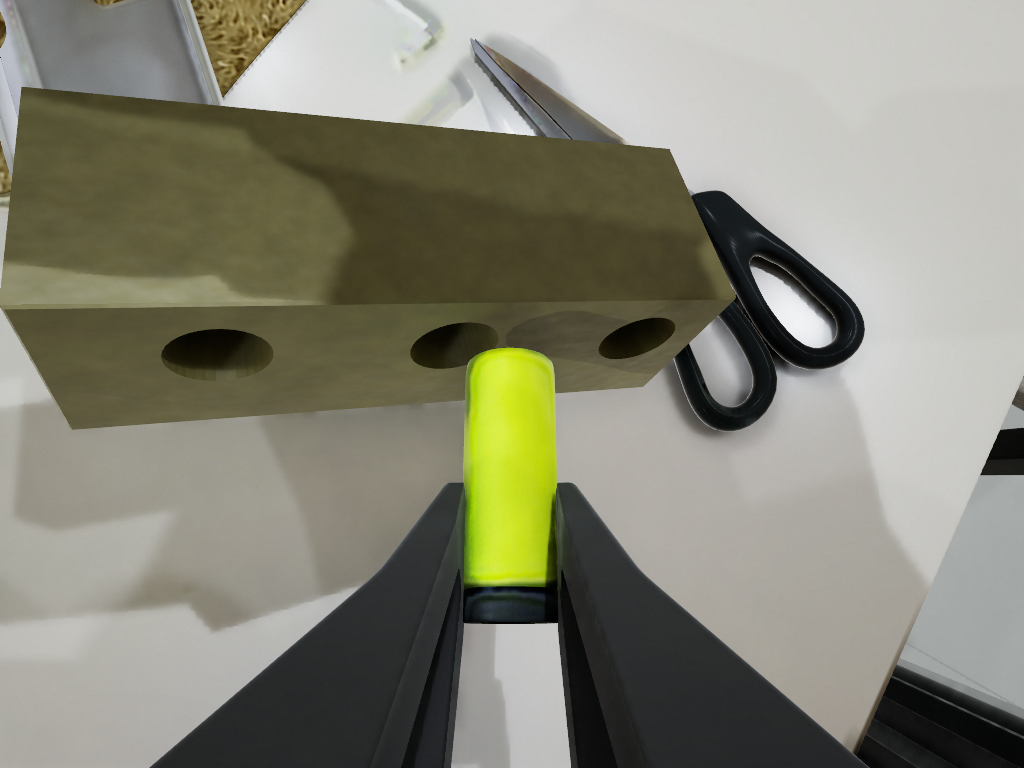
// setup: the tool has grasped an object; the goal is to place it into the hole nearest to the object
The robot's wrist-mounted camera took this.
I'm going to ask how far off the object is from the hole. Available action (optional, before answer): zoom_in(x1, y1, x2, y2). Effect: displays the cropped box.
zoom_in(230, 190, 740, 700)
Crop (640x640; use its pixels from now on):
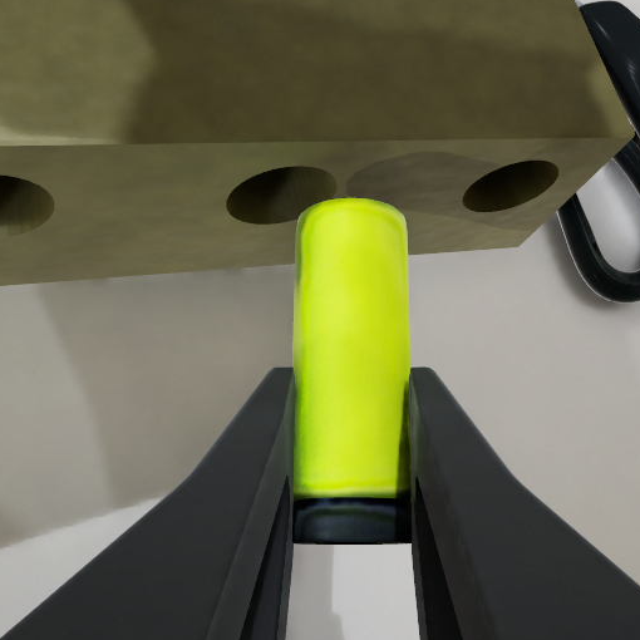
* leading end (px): [351, 217]
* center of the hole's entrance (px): [282, 196]
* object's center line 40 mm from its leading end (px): [351, 480]
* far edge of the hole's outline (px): [290, 221]
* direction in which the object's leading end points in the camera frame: [0.00, -0.93, 0.36]
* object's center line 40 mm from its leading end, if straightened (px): [419, 470]
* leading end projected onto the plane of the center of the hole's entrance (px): [339, 170]
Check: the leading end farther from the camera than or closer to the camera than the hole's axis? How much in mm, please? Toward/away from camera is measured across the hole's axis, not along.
closer, 4 mm
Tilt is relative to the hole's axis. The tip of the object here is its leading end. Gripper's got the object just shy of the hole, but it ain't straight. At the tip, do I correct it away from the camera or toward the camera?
Away
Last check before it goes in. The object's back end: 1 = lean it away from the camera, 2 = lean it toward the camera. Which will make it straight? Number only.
2
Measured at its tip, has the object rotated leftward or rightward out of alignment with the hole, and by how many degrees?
Rightward, 13.7°
